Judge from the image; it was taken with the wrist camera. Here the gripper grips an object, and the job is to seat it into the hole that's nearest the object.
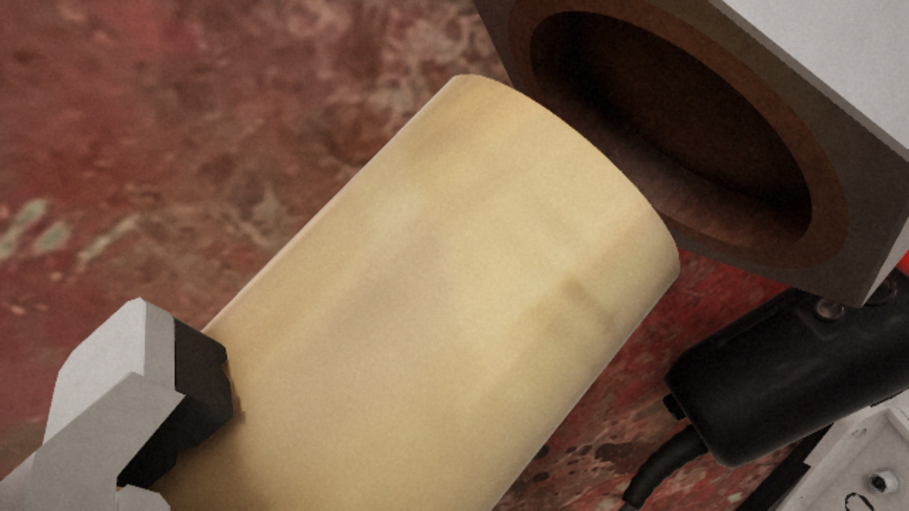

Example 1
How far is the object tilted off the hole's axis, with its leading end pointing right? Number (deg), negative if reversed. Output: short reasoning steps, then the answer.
Leading end at x=559, y=180
50 mm back along its center line: x=385, y=376
If it were straight, that would be at x=386, y=377
The difference has a component of 2.1 px left
At about 5.32 px/mm, that's 2.1 / 5.32 = 0.4 mm
Its rear end leans asin(0.4 / 50) = 0° that way
Answer: 0

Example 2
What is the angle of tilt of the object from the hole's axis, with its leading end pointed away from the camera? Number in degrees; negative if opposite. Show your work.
If it were straight, the object would be seen about 75° from end-on
It's seen about 75° from end-on
Its rear end leans 75 - 75 = 0°
Answer: 0

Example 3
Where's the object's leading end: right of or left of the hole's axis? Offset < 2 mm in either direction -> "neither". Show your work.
Leading end at x=559, y=180, hole at x=653, y=141
Gap along the axis ≈ 14.5 mm
Pushed straight in, it lands at x=608, y=125
Its miss has a component of 44.6 px left
Scale that way ≈ 5.36 px/mm
Offset = 44.6 / 5.36 = 8.3 mm
Answer: left

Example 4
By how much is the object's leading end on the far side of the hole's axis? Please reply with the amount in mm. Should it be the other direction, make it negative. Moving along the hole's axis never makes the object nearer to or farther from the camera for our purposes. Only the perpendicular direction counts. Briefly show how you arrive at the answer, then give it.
Leading end at x=559, y=180, hole at x=653, y=141
Gap along the axis ≈ 14.5 mm
Pushed straight in, it lands at x=608, y=125
Its miss has a component of 16.6 px farther from the camera
Scale that way ≈ 2.17 px/mm
Offset = 16.6 / 2.17 = 7.6 mm
Answer: 7.6

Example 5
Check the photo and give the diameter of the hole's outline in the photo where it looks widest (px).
337

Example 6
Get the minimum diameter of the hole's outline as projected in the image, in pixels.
145

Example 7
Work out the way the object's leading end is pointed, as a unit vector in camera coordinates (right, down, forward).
[0.67, -0.74, 0.06]

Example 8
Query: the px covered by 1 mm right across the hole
5.6

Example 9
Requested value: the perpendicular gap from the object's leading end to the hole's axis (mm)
11.3
